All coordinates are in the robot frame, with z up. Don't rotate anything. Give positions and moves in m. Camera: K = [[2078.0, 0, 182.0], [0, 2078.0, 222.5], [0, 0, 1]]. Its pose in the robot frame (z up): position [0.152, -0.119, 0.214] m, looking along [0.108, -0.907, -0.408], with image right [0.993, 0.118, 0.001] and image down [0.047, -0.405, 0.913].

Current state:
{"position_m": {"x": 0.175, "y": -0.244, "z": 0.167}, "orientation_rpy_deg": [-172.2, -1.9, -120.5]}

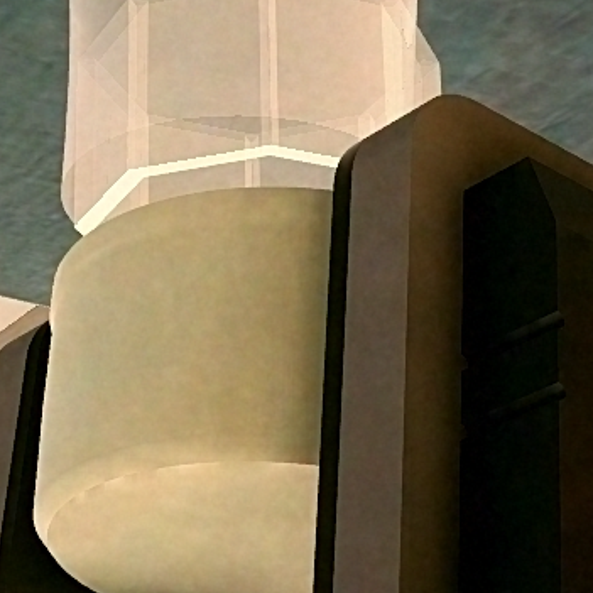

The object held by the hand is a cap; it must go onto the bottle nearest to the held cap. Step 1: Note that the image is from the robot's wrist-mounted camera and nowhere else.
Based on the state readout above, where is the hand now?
{"x": 0.175, "y": -0.244, "z": 0.167}
